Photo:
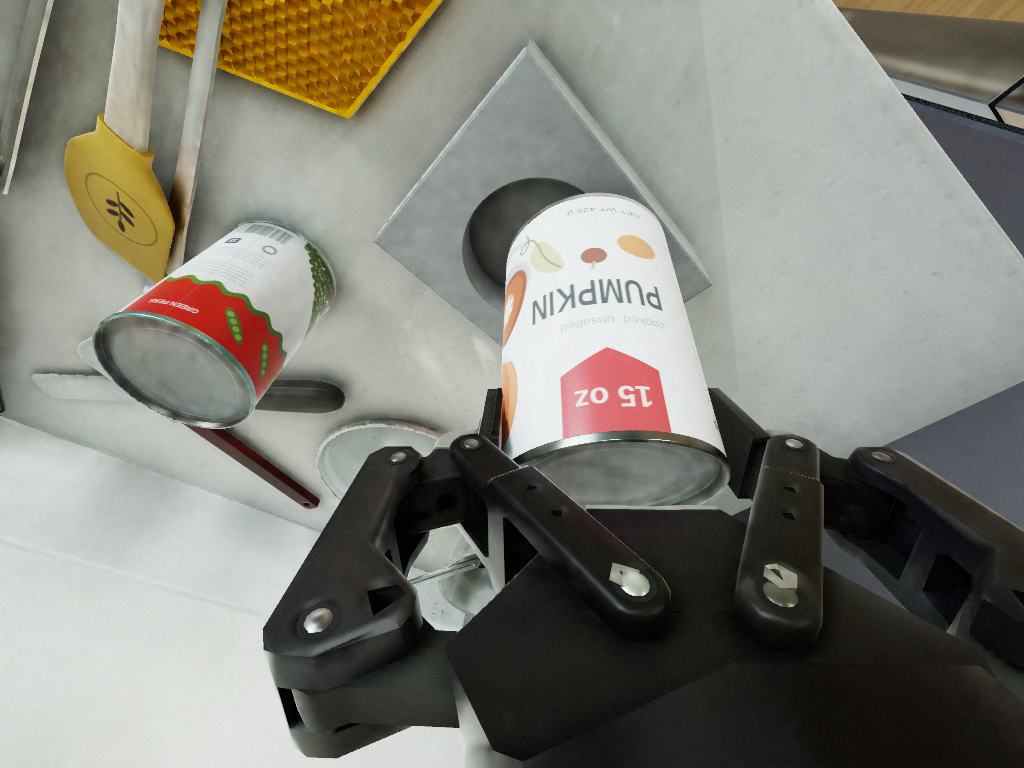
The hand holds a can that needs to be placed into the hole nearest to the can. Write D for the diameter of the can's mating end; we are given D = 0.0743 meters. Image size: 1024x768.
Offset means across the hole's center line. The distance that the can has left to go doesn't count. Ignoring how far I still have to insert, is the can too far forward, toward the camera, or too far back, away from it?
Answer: It's too far forward.
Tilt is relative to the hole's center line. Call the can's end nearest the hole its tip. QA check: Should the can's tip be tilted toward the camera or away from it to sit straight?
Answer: The tip should be tilted 13.4° away from the camera.
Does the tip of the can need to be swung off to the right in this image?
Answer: Yes.
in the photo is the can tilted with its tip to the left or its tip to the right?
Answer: left
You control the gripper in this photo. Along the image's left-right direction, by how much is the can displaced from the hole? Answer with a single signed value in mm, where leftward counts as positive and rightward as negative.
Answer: -24 mm
